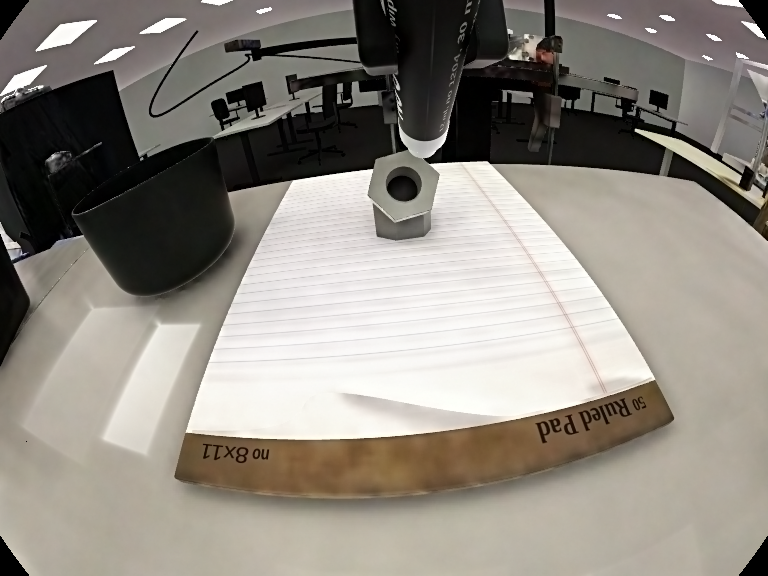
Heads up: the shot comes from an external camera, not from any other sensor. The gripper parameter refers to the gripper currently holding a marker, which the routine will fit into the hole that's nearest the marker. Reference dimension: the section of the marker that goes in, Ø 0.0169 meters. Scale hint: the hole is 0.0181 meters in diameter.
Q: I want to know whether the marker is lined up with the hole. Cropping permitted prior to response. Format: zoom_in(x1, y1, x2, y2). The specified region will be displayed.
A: zoom_in(310, 70, 520, 280)
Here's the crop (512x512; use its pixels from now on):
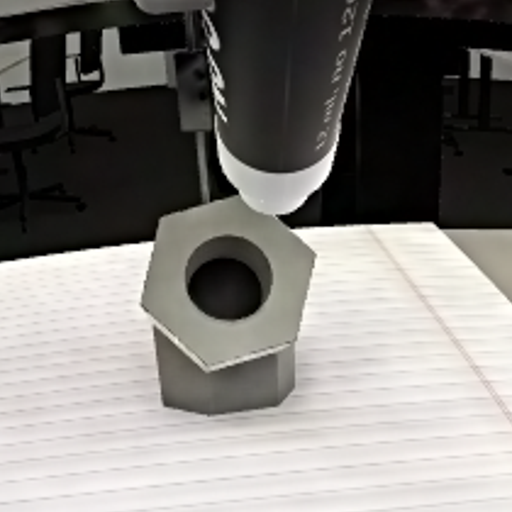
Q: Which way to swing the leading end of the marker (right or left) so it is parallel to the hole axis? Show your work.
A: Leading end at (273, 181)
50 mm back along its center line: (283, 14)
If it were straight, that would be at (318, 56)
The difference has a component of 31.9 px left
At about 9.71 px/mm, that's 31.9 / 9.71 = 3.3 mm
Its tail end leans asin(3.3 / 50) = 4° that way, so its leading end points right
So: Left
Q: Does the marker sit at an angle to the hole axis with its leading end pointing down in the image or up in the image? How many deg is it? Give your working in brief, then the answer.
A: Leading end at (273, 181)
50 mm back along its center line: (283, 14)
If it were straight, that would be at (318, 56)
The difference has a component of 42.4 px up in the image
At about 8.18 px/mm, that's 42.4 / 8.18 = 5.2 mm
Its tail end leans asin(5.2 / 50) = 6° that way, so its leading end points down in the image
So: Down, 6°
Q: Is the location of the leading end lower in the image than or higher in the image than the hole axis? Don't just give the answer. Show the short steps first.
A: Leading end at (273, 181), hole at (228, 277)
Gap along the axis ≈ 34.0 mm
Pushed straight in, it lands at (258, 225)
Its miss has a component of 52.8 px up in the image
Scale that way ≈ 4.68 px/mm
Offset = 52.8 / 4.68 = 11.3 mm
So: Higher
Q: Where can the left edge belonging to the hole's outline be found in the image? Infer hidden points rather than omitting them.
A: (184, 277)
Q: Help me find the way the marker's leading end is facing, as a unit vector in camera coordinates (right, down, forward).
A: [0.09, -0.08, 0.99]
